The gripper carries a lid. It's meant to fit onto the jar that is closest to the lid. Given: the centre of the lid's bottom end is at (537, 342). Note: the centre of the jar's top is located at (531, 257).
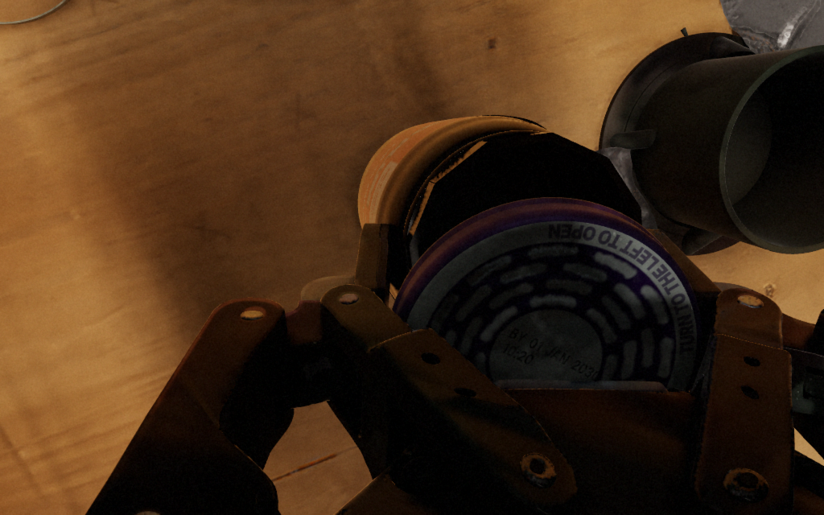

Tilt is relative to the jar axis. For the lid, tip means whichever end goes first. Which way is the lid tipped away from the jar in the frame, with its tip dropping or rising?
rising

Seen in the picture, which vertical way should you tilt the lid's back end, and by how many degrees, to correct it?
Up, 8°

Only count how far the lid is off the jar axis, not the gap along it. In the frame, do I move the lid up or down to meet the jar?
up

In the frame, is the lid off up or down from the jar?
down

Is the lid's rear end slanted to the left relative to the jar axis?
Yes

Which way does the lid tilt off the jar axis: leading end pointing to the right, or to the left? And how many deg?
Right, 7°
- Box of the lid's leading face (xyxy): [387, 197, 688, 464]
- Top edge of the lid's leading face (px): (550, 196)
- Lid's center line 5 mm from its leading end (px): (542, 354)
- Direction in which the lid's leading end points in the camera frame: [-0.02, -0.35, 0.94]
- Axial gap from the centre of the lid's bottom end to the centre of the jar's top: 0.0162 m
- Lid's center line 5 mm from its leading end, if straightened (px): (545, 351)
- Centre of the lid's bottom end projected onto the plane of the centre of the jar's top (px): (514, 320)
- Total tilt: 11°
